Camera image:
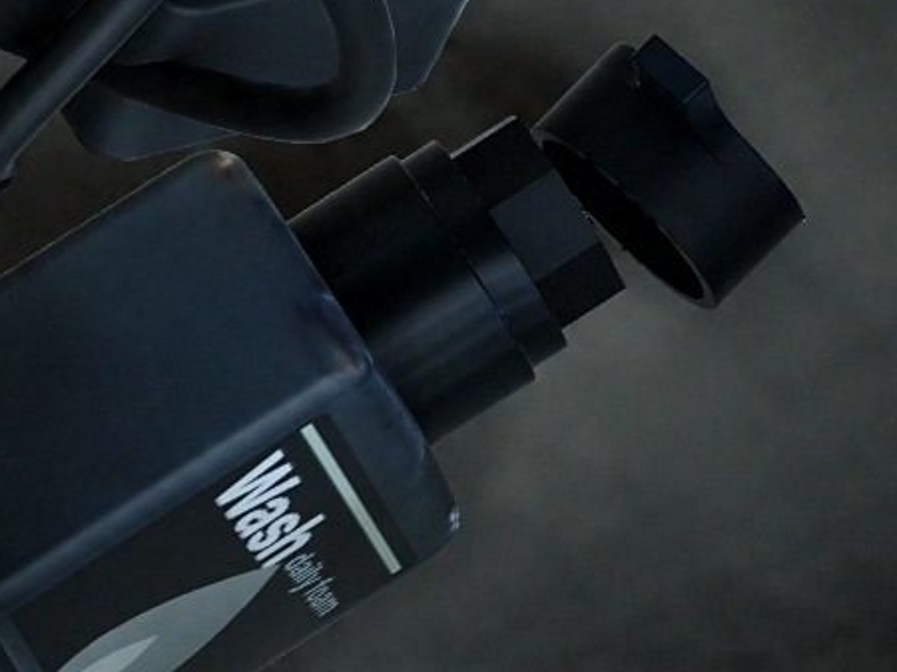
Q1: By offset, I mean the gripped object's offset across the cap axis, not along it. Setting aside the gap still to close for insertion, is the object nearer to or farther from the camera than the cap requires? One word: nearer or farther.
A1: nearer

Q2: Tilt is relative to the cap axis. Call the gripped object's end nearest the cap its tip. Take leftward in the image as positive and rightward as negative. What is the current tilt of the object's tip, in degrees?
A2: -13°

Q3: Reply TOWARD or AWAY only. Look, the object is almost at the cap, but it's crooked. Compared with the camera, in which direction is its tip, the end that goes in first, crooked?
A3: TOWARD

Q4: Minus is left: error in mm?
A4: -6.1 mm
